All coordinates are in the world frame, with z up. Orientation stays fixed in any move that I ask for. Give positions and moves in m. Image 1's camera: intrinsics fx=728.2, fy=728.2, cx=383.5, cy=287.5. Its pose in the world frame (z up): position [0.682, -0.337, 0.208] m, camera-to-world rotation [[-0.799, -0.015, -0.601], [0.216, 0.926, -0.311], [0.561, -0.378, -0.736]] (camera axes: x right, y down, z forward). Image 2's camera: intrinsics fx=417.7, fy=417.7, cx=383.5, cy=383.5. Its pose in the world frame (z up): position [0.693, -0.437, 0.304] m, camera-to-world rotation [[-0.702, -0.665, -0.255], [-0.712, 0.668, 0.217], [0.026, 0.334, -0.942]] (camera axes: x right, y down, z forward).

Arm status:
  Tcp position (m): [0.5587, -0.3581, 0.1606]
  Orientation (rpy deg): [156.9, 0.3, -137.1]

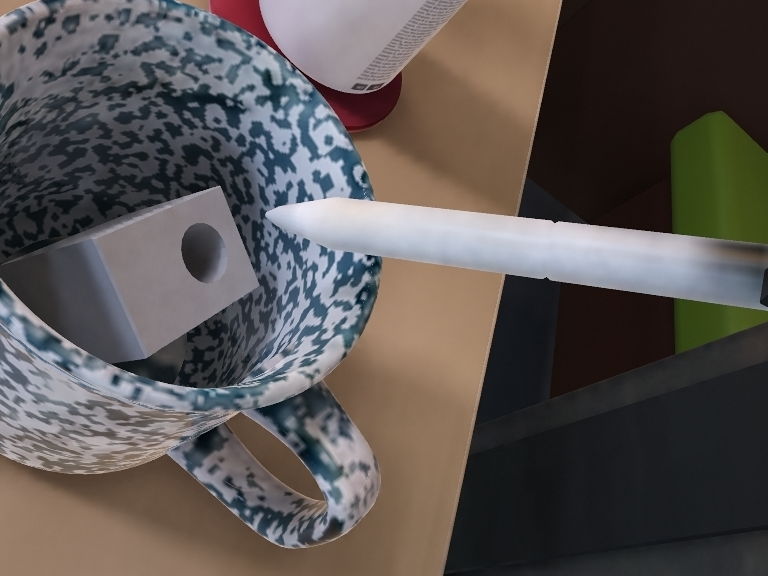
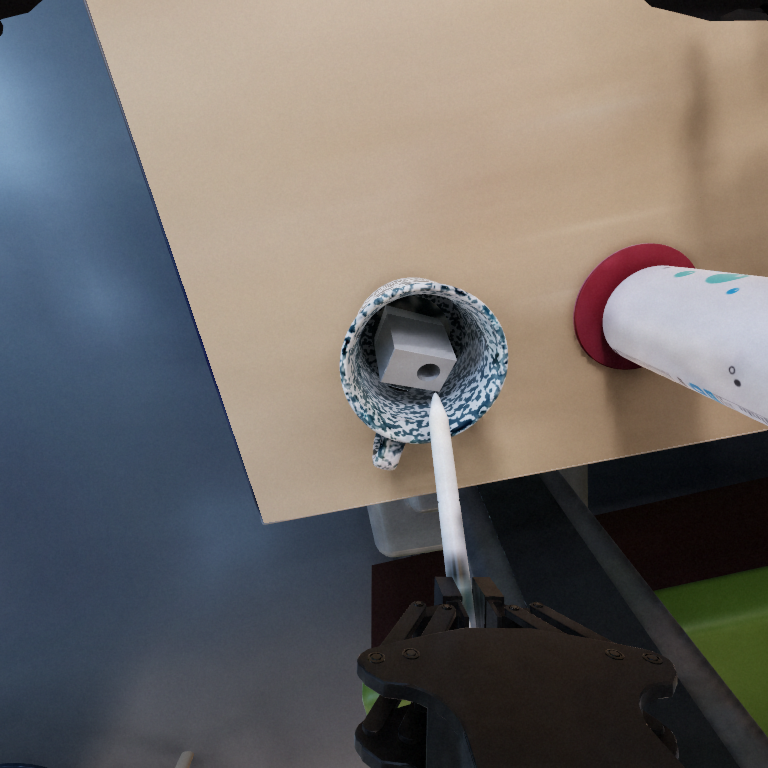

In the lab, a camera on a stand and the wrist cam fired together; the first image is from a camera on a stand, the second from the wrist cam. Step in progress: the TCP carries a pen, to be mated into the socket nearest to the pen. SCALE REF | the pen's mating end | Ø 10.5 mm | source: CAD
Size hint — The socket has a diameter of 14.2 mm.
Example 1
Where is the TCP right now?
[0.5587, -0.3581, 0.1606]

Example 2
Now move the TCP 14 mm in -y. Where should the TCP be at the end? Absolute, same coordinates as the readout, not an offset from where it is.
[0.5587, -0.3721, 0.1606]

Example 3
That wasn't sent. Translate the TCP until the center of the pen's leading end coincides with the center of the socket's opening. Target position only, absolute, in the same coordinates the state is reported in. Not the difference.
[0.5620, -0.3604, 0.1358]
